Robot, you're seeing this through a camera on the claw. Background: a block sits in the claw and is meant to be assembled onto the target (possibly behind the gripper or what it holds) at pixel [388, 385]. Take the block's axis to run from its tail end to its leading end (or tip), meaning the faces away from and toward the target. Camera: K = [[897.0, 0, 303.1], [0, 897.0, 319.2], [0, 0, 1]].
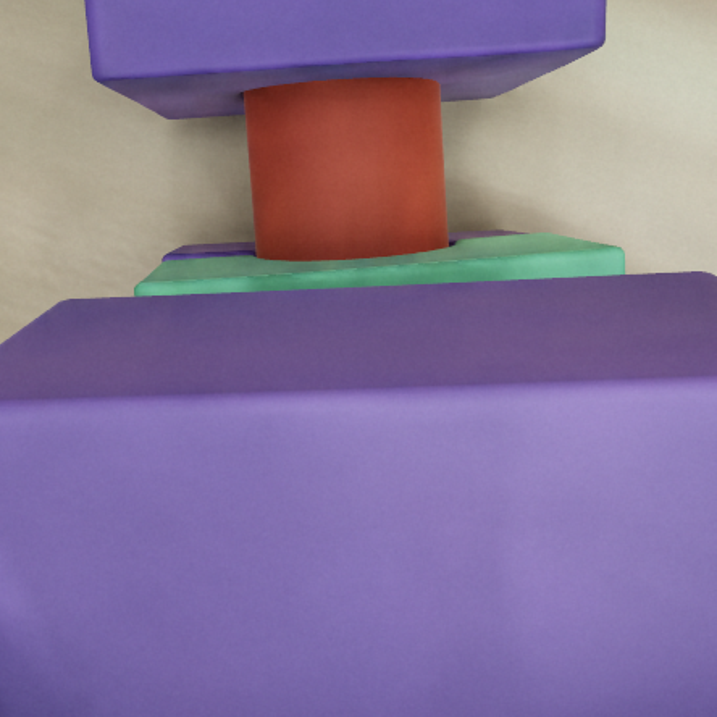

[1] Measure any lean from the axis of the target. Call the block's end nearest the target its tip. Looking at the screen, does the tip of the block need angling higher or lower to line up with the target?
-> Lower
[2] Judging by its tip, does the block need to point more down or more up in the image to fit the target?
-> down
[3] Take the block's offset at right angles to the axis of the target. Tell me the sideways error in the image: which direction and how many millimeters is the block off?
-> Left, 4.8 mm
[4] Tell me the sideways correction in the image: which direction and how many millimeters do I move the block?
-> Right, 4.8 mm
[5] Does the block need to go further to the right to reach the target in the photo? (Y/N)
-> Y
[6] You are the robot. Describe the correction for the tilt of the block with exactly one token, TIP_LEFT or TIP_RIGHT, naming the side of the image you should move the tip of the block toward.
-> TIP_LEFT
